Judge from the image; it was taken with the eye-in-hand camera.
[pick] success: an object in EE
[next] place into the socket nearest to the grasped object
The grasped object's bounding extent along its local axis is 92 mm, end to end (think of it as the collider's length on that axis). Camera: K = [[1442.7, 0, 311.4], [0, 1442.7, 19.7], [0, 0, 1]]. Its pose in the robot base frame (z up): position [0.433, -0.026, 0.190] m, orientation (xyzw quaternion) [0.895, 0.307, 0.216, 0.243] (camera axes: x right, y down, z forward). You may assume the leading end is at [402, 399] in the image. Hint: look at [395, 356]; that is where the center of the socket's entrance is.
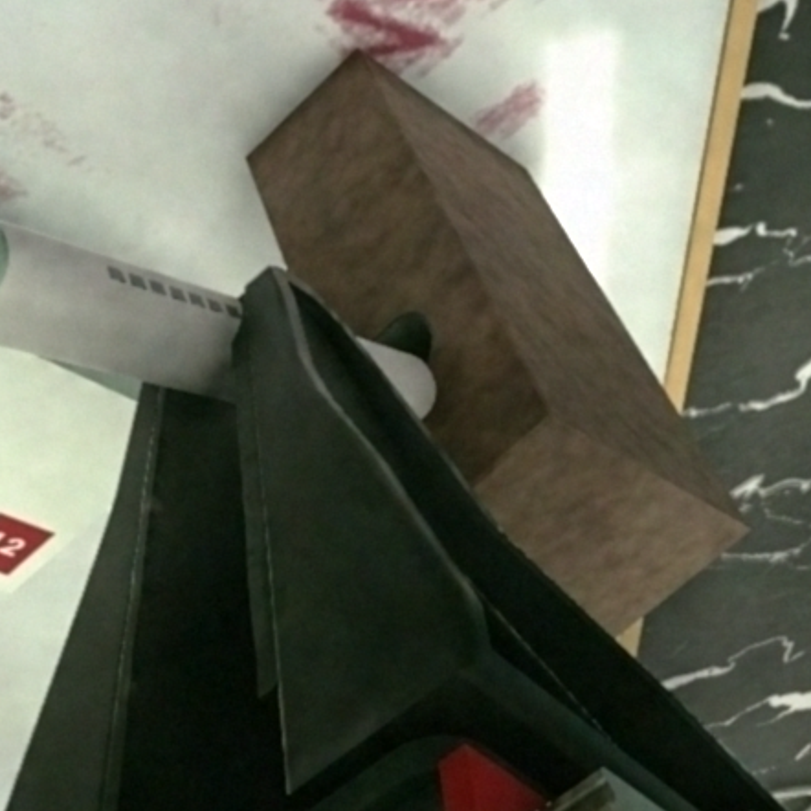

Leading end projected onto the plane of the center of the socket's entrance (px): [413, 404]
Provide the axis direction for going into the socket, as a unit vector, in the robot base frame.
[1.00, -0.06, 0.00]
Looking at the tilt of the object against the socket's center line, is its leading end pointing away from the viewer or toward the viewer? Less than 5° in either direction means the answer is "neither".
Away
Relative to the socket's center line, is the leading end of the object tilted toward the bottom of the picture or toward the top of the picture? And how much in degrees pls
6.4° up
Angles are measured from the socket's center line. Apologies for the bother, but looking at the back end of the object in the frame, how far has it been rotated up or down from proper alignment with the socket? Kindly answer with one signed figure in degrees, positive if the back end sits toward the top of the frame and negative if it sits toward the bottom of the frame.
-6.4°
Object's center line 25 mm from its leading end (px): [303, 370]
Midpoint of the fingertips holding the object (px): [283, 367]
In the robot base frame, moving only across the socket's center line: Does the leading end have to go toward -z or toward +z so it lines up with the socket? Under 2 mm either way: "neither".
-z
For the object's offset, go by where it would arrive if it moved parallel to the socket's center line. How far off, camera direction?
8 mm too close to the camera.
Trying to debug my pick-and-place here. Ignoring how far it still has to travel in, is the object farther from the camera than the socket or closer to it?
Closer
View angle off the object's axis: 34.2°
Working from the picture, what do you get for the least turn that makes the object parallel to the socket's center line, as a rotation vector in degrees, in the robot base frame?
[-1, -14, 1]
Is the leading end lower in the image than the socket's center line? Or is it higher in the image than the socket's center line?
Lower
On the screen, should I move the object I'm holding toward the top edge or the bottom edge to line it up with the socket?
top
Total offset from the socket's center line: 1.0 cm
